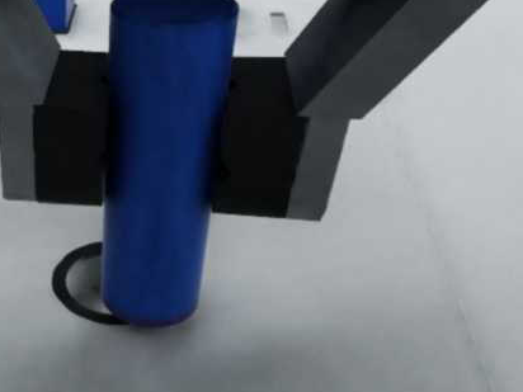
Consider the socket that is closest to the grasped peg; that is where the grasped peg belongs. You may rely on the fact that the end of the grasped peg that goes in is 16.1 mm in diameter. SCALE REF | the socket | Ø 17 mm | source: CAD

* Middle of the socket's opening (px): (114, 280)
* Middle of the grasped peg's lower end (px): (149, 296)
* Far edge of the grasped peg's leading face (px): (150, 266)
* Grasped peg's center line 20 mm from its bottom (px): (158, 197)
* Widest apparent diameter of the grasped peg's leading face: 98 px
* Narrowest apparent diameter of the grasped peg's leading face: 63 px
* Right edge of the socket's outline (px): (165, 284)
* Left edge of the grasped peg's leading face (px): (100, 293)
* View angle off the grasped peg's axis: 49°
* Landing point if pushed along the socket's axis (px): (148, 303)
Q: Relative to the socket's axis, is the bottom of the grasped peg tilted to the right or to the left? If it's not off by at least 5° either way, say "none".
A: none
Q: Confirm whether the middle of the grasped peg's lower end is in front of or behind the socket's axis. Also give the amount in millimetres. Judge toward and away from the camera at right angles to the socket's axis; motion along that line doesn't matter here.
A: In front, 5 mm
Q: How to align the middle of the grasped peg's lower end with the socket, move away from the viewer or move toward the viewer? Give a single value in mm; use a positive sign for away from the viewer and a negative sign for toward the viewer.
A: 5
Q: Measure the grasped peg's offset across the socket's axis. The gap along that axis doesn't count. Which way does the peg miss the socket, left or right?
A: right
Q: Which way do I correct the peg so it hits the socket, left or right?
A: left
